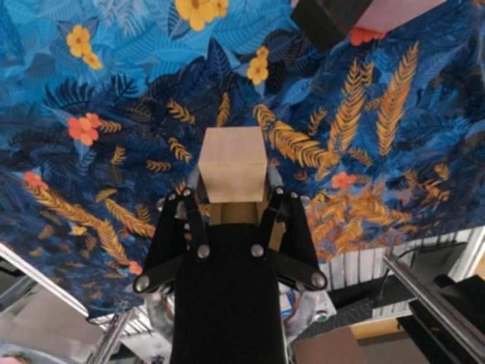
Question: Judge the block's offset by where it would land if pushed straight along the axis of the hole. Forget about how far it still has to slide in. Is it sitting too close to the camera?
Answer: No
